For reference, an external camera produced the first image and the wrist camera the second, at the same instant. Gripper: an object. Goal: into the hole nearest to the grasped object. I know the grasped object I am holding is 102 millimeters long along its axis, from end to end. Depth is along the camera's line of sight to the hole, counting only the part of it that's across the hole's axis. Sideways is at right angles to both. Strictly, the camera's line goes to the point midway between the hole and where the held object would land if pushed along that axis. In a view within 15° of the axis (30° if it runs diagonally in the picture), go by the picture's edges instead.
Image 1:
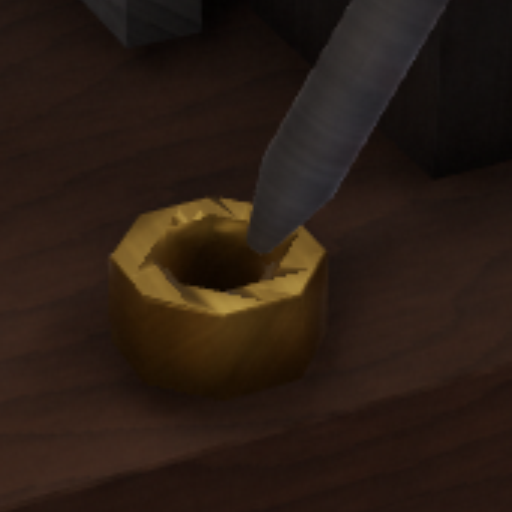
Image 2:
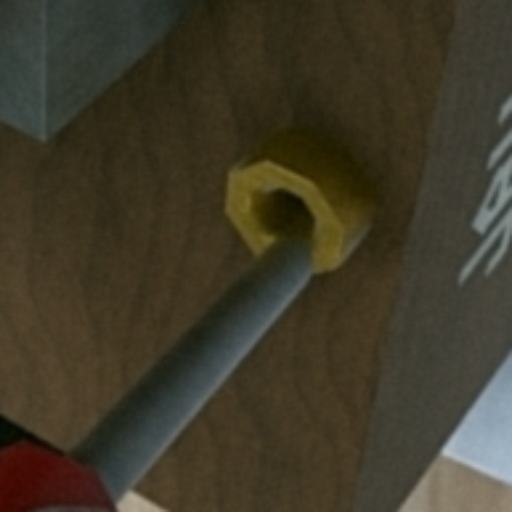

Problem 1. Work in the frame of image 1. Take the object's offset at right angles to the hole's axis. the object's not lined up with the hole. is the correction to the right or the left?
to the left
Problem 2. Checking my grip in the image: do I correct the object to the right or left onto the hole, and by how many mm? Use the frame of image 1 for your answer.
Left, 3.0 mm
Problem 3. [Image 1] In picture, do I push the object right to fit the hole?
No
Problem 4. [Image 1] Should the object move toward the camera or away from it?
away
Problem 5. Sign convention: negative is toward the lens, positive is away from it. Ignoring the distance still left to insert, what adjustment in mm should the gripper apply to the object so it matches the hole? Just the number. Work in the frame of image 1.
3.7
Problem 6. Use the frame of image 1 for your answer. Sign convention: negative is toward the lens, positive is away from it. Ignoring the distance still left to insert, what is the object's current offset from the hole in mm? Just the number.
-3.7
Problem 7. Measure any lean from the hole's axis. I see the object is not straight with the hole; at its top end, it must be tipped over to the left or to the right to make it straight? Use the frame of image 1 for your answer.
It must be tipped to the left.
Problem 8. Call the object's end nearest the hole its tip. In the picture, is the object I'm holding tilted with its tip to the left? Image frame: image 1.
Yes
